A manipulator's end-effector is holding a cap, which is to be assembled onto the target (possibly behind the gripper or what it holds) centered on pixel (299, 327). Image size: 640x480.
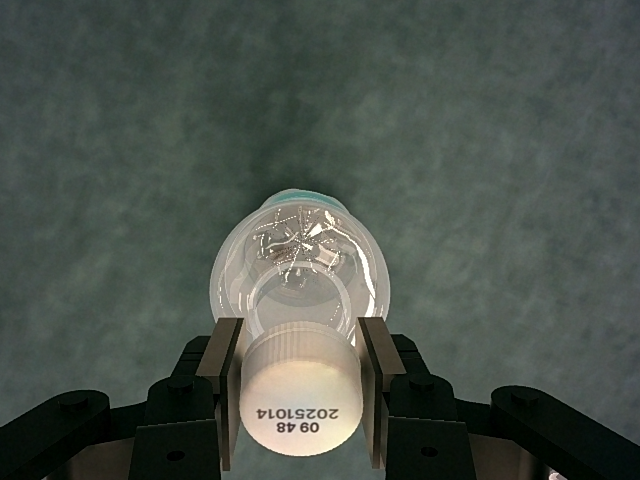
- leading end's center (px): [301, 371]
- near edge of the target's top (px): [300, 280]
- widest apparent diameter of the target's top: 95 px
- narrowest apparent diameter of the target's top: 91 px
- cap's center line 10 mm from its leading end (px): [301, 397]
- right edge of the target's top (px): [346, 328]
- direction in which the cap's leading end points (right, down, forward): [-0.03, -0.42, 0.91]
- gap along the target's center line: 5.8 mm
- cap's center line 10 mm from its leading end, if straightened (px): [301, 386]
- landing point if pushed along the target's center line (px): [301, 363]
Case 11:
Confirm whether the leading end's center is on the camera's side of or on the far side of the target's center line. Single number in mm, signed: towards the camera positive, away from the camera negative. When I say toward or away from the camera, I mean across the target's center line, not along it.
-9.8
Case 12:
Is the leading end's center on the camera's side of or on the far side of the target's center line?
far side
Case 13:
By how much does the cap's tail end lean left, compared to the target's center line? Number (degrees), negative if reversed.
-1
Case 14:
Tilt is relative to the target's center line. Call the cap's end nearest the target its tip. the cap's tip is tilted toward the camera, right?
yes
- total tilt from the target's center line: 17°
